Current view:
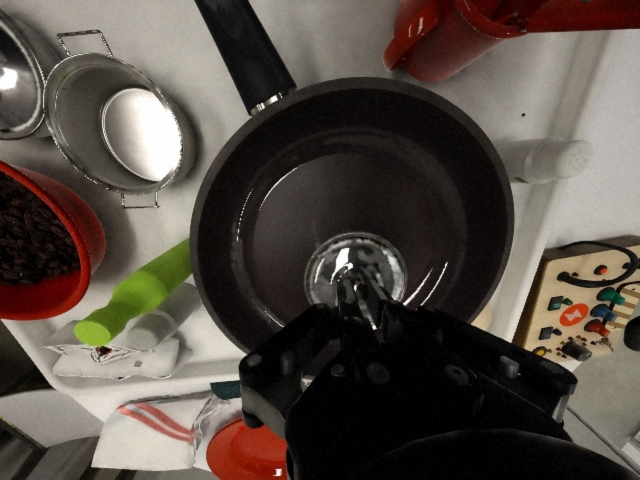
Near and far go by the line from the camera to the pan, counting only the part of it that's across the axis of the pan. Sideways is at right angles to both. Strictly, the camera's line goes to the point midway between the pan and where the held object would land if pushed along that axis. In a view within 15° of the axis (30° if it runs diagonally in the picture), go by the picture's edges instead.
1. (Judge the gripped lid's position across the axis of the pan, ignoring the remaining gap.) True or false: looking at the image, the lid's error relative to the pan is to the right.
False
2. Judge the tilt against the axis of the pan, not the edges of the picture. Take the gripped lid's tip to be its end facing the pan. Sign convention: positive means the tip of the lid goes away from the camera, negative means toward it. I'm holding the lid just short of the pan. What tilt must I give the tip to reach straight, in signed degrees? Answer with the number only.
-9
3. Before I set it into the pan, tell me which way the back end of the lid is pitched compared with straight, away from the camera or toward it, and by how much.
Toward the camera by 9°
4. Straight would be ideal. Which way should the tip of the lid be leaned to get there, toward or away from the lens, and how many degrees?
Toward the lens, 9°
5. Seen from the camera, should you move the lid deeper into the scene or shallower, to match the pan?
Shallower
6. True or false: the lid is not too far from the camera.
False
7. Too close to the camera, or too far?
Too far.
